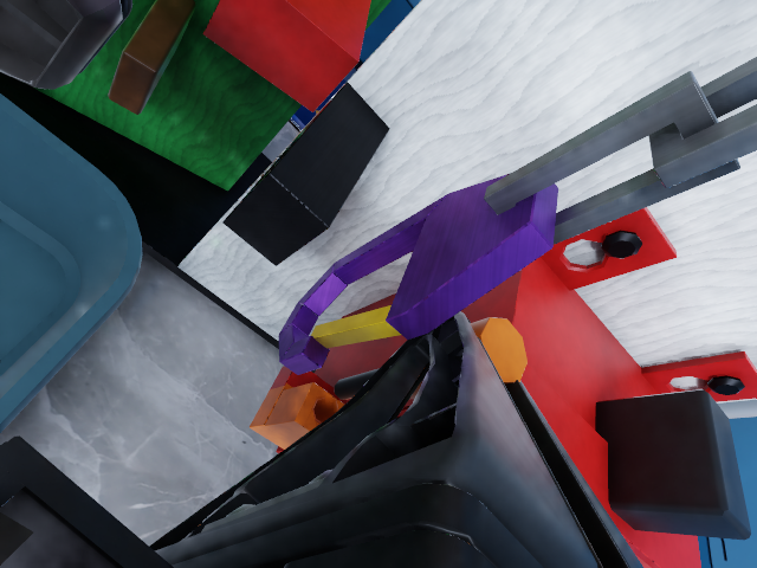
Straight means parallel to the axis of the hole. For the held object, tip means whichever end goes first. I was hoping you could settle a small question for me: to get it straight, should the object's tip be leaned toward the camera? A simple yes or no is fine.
Yes
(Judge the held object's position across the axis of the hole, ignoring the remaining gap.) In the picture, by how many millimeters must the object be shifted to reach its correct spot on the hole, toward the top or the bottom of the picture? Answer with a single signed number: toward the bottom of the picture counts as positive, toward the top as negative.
+5.9 mm
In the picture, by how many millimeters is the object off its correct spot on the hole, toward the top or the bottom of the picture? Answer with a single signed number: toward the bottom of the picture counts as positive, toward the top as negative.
-5.9 mm
